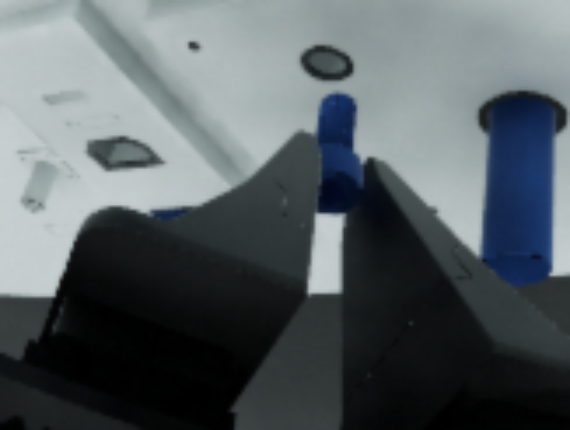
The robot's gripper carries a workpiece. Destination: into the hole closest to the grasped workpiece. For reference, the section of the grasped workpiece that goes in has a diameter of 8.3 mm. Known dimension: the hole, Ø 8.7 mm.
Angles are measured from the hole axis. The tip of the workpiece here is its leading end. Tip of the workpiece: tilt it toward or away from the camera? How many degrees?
Toward, 17°
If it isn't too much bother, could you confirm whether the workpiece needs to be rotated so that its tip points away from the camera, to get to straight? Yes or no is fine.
No
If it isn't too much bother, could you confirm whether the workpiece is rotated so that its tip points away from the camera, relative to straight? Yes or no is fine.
Yes
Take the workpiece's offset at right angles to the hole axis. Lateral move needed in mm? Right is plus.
-4.5 mm
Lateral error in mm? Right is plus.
4.5 mm
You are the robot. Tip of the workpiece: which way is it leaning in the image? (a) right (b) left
b
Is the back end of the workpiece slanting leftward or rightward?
It slants rightward.
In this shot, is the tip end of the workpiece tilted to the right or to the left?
It's tilted to the left.
